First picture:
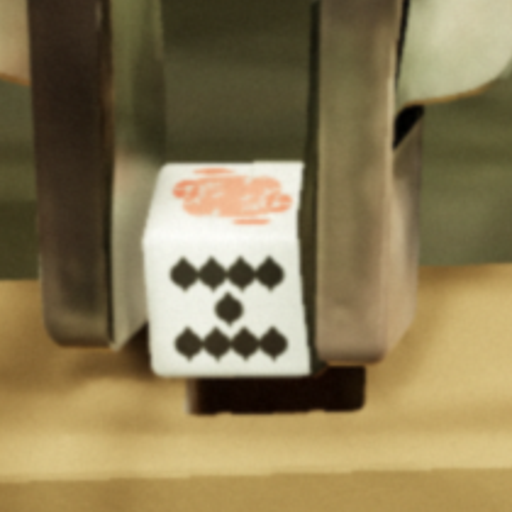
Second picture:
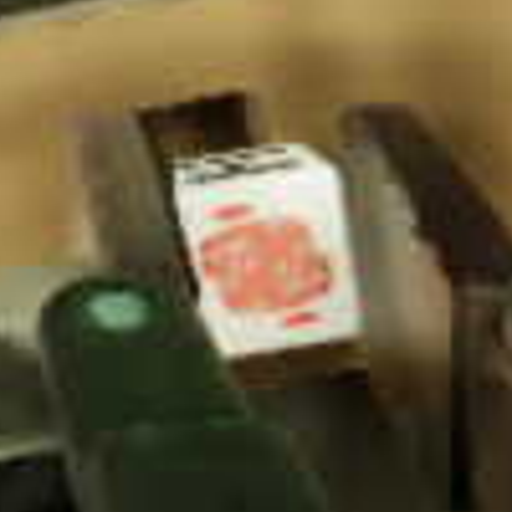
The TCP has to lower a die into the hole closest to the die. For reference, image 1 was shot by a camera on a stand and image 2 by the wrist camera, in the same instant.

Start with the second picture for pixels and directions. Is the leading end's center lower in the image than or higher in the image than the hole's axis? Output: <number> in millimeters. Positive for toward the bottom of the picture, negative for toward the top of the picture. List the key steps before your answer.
Leading end at x=235, y=231, hole at x=187, y=190
Gap along the axis ≈ 0.8 mm
Pushed straight in, it lands at x=233, y=229
Its miss has a component of 39.5 px toward the bottom of the picture
Scale that way ≈ 9.98 px/mm
Offset = 39.5 / 9.98 = 4.0 mm
So: 4.0
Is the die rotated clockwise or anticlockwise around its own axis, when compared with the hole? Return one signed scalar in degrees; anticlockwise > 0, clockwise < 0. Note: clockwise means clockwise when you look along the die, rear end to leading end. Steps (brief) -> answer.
Across its leading end, its midline runs from x=156, y=245 to x=314, y=217
Matched to the hole, that would run from x=156, y=248 to x=313, y=213
So it's rolled about 3° clockwise
So: -3
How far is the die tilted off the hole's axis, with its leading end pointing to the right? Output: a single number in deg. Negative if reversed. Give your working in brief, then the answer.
Leading end at x=235, y=231
10 mm back along its center line: x=255, y=252
If it were straight, that would be at x=256, y=255
The difference has a component of 0.5 px to the left
At about 10.7 px/mm, that's 0.5 / 10.7 = 0.0 mm
Its rear end leans asin(0.0 / 10) = 0° that way
So: 0
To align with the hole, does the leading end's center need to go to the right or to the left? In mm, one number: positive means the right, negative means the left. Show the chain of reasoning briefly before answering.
Leading end at x=235, y=231, hole at x=187, y=190
Gap along the axis ≈ 0.8 mm
Pushed straight in, it lands at x=233, y=229
Its miss has a component of 46.7 px to the right
Scale that way ≈ 10.08 px/mm
Offset = 46.7 / 10.08 = 4.6 mm
So: -4.6
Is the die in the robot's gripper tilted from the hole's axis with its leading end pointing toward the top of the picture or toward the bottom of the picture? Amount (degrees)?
Down, 1°
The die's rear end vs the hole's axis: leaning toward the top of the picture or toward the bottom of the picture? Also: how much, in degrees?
Up, 1°
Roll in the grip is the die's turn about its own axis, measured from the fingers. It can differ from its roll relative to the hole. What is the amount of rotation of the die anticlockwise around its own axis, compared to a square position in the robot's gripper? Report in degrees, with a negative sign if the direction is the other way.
8
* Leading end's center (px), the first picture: x=240, y=340
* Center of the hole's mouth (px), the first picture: x=276, y=370
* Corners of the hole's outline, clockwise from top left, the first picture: x=192, y=330, x=367, y=325, x=364, y=411, x=182, y=417
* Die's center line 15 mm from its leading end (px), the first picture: x=230, y=203
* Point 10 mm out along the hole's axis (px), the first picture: x=270, y=277
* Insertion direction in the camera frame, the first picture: [0.06, 0.86, 0.51]
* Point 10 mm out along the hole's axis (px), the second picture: x=205, y=211
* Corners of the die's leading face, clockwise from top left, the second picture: x=143, y=165, x=302, y=137, x=326, y=296, x=169, y=324
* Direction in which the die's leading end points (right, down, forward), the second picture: [-0.04, -0.08, 1.00]
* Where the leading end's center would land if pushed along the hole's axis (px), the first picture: x=240, y=347
